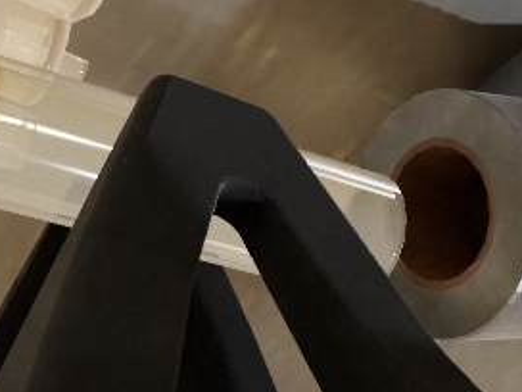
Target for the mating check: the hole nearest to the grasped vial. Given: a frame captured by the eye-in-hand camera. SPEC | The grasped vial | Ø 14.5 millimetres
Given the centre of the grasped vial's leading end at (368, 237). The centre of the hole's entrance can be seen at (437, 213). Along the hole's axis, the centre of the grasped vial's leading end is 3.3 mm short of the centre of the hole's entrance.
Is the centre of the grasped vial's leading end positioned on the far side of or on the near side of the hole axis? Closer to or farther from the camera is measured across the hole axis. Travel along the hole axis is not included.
Far side

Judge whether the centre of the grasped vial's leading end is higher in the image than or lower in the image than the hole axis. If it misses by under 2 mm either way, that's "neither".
Lower

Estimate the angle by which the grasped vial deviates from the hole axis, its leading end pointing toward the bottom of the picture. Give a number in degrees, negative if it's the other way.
+11

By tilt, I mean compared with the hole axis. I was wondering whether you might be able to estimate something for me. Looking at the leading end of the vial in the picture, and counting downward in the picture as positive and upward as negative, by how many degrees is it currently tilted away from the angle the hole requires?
+11°

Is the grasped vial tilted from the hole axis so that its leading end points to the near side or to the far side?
Near side

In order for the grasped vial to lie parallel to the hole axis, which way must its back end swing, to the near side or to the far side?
Near side

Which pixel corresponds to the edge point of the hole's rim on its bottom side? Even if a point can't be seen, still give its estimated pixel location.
(435, 282)

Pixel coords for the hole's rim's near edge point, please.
(489, 215)

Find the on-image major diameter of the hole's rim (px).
136 px

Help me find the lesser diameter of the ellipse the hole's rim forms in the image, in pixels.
99 px

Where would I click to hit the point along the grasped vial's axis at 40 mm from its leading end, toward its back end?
(50, 147)

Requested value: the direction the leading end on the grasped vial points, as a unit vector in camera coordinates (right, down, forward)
[0.83, 0.28, 0.49]

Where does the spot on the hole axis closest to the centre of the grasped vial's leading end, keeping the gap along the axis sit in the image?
(417, 212)
